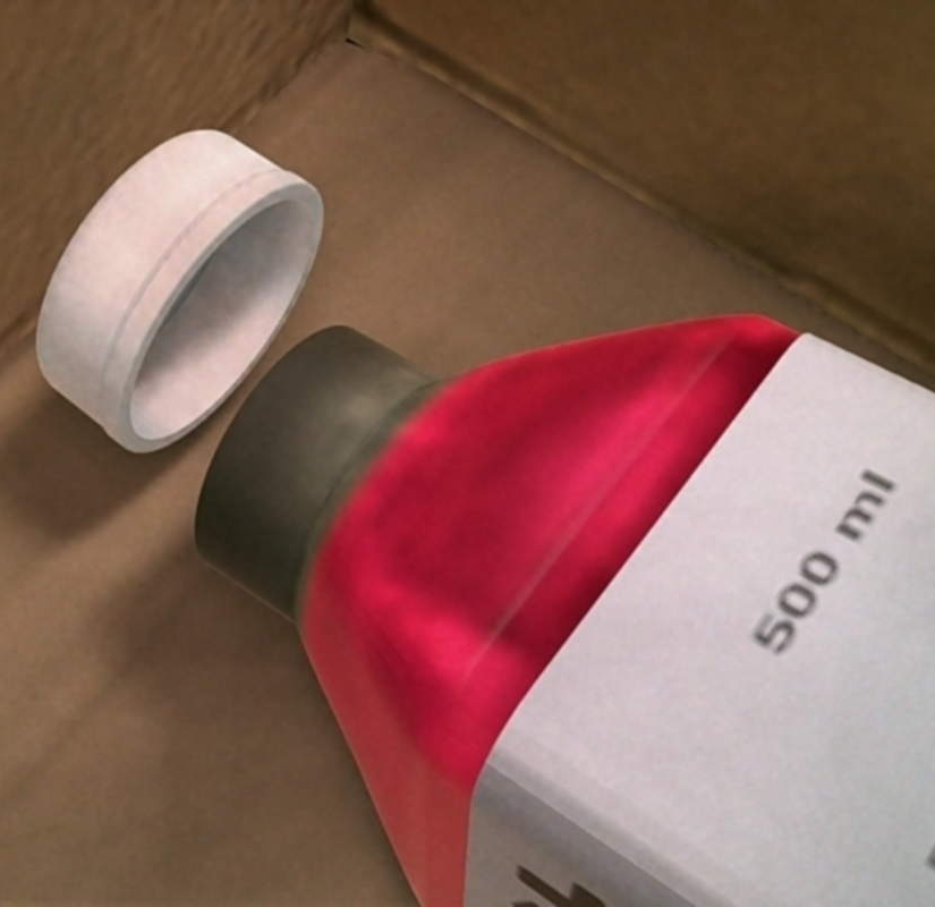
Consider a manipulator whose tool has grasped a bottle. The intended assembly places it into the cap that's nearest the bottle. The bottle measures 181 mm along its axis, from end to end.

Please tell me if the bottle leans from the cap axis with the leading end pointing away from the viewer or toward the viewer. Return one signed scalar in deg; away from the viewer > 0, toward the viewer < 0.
9
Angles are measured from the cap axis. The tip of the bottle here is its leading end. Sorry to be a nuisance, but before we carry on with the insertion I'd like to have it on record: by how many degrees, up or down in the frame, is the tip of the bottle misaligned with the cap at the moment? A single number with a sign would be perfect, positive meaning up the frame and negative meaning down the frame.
-5°
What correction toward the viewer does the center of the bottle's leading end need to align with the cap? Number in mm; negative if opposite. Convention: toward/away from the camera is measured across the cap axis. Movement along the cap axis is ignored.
-2.2
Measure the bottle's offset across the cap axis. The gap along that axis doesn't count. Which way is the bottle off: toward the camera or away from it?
Toward the camera, 2.2 mm.
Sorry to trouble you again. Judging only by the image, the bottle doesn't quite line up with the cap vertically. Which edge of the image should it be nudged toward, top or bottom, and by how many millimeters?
Top, 8.7 mm
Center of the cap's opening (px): x=224, y=322
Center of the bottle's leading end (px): x=285, y=449
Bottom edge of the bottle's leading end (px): x=212, y=567
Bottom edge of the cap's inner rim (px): x=141, y=438
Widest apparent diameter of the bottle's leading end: 277 px
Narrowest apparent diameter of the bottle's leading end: 112 px
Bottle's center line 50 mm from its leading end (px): x=635, y=665
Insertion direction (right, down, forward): [-0.77, -0.57, 0.29]
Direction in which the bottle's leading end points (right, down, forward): [-0.76, -0.48, 0.43]
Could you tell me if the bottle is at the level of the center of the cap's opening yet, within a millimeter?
No
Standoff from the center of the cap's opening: 17.4 mm
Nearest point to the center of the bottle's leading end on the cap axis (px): x=329, y=397
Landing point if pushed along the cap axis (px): x=181, y=373
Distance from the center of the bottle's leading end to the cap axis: 8.9 mm
